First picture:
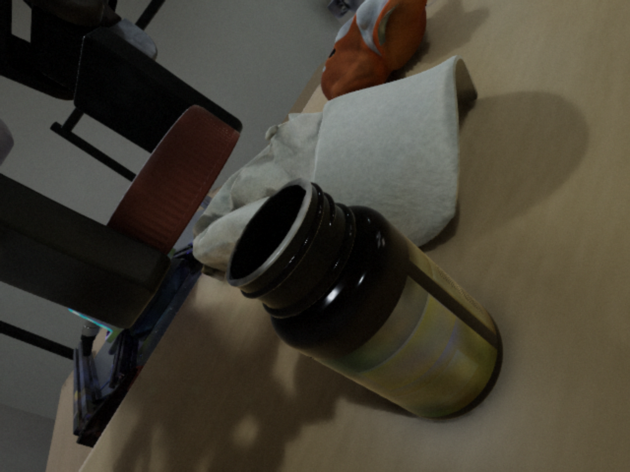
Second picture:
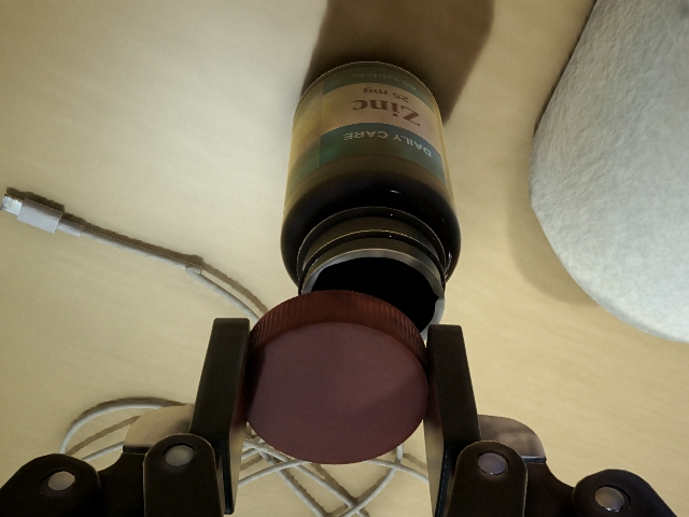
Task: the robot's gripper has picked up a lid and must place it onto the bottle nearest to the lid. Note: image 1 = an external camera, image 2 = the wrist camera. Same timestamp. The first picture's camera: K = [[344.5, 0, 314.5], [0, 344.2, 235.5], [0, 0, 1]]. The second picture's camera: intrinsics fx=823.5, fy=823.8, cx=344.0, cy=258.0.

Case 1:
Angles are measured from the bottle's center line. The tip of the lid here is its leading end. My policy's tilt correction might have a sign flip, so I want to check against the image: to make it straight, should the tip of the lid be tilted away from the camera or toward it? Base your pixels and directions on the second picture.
The tip should be tilted toward the camera.
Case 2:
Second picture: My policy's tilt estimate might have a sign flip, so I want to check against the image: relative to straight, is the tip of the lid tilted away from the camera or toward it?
The tip is tilted away from the camera.
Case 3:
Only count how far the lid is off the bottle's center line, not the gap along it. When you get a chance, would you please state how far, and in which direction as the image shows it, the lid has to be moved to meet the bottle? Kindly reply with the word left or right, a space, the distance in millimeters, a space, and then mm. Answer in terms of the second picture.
right 8.7 mm
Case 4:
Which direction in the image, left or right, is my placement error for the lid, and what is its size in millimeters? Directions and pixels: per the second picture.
Left, 8.7 mm
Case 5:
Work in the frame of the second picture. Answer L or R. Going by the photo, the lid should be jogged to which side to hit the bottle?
R
